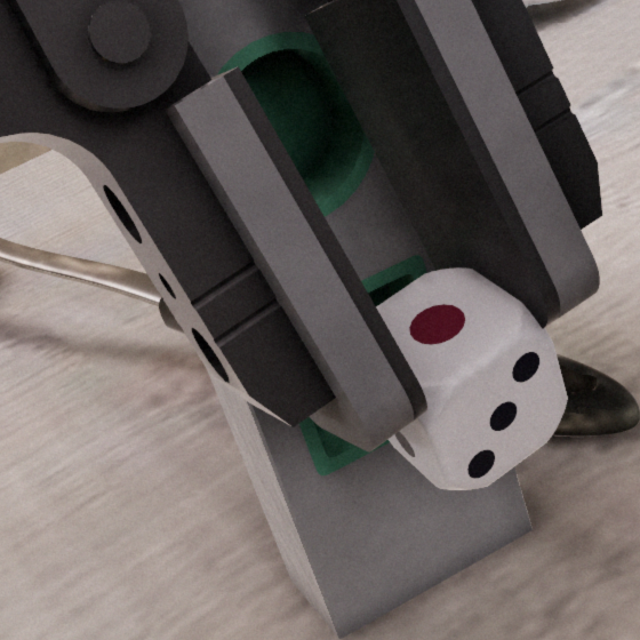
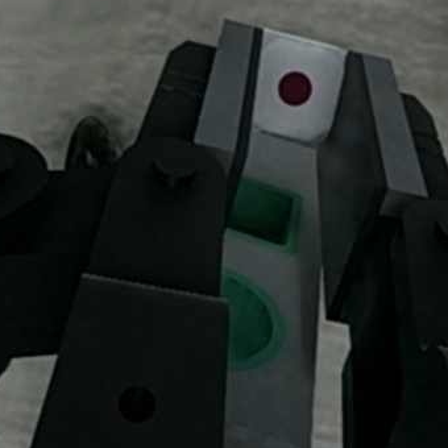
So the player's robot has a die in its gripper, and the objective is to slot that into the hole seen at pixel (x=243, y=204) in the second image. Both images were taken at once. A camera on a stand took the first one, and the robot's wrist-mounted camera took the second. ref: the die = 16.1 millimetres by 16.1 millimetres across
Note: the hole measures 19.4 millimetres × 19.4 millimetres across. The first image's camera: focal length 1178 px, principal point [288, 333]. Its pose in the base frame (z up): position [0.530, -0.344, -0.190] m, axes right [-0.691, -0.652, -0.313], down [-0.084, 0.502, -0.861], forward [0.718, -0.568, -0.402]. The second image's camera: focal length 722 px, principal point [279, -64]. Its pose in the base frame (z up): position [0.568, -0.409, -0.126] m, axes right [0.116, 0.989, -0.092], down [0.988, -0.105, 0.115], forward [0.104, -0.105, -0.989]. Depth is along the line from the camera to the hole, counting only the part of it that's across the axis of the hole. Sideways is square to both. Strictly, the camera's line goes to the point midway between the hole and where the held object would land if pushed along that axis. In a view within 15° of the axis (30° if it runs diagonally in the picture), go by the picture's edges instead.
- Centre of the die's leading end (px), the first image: [412, 343]
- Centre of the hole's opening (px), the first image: [369, 366]
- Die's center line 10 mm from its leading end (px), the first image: [467, 387]
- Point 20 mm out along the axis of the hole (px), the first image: [444, 418]
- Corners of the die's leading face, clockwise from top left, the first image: [332, 332], [452, 250], [485, 354], [375, 432]
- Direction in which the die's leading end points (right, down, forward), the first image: [-0.49, -0.45, 0.75]
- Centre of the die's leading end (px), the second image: [278, 127]
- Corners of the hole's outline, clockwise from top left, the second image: [205, 168], [293, 197], [286, 247], [185, 213]
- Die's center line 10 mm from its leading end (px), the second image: [292, 71]
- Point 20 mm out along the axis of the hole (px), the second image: [271, 111]
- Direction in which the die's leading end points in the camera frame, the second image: [-0.25, 0.96, -0.10]
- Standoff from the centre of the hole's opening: 0.0220 m
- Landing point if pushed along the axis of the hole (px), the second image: [243, 239]
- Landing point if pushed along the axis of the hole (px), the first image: [331, 294]
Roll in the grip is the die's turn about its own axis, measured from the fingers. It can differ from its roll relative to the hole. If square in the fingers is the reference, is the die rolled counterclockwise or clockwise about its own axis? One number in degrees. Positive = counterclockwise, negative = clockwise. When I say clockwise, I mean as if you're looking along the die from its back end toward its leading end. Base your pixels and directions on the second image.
1.2
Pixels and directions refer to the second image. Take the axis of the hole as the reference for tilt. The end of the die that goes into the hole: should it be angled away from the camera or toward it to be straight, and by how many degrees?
Away from the camera, 13.5°
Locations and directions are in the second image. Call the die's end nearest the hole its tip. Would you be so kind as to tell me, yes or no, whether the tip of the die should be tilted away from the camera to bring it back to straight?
Yes
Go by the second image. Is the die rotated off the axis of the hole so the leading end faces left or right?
Right
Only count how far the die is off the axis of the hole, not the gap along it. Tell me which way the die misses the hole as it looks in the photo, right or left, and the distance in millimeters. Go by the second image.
Right, 2.0 millimeters
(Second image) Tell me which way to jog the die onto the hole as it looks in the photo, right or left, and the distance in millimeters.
Left, 2.0 millimeters
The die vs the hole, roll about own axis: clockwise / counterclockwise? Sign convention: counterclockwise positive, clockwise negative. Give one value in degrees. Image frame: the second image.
8.0
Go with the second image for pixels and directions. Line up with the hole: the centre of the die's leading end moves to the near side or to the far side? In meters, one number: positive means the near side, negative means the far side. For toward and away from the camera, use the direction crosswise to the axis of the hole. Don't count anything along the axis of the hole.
-0.0117
